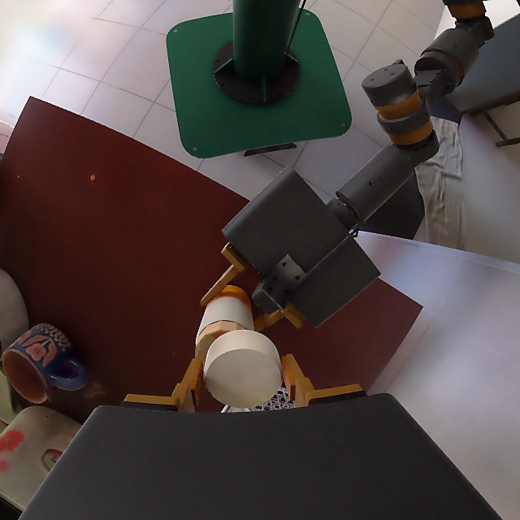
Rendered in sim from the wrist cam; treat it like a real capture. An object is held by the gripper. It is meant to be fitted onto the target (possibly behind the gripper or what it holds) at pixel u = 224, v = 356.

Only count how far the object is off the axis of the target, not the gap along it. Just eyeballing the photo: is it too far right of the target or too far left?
It's too far right.

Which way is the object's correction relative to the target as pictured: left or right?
Left

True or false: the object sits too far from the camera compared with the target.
False

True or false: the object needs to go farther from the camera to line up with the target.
True

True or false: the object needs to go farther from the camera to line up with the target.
True
